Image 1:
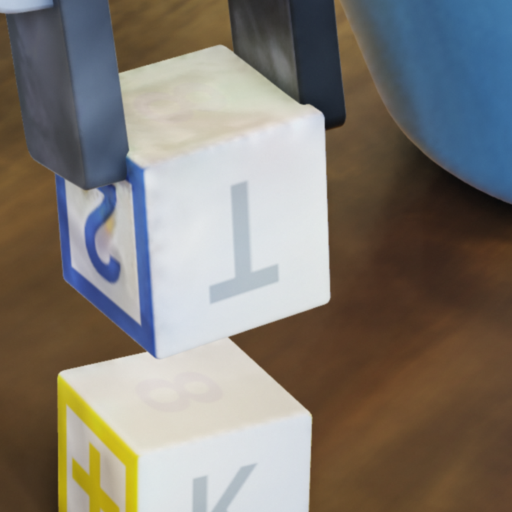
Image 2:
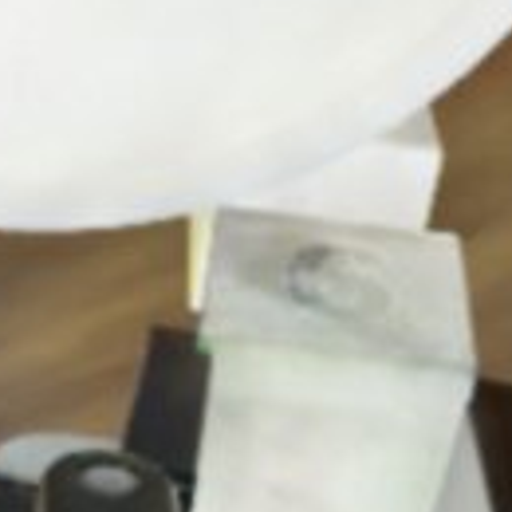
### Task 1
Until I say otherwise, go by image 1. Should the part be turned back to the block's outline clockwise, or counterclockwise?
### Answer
clockwise

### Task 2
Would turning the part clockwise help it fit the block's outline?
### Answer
Yes.

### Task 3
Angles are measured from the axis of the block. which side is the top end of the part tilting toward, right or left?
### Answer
left

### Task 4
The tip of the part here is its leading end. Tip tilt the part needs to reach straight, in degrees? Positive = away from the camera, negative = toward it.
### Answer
-2°

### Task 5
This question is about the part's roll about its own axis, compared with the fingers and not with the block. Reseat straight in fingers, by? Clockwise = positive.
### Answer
+3°

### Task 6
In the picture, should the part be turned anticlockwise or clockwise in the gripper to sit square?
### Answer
clockwise

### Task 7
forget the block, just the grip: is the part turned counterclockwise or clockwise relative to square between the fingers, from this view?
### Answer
counterclockwise

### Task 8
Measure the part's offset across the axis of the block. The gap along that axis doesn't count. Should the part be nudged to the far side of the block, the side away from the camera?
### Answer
Yes

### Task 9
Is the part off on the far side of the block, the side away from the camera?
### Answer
No

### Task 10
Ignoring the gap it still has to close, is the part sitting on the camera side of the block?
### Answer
Yes

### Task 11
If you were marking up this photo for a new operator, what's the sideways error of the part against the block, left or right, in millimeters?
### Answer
Right, 2 mm

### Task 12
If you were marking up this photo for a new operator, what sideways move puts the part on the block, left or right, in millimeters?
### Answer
Left, 2 mm

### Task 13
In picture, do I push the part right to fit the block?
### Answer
No
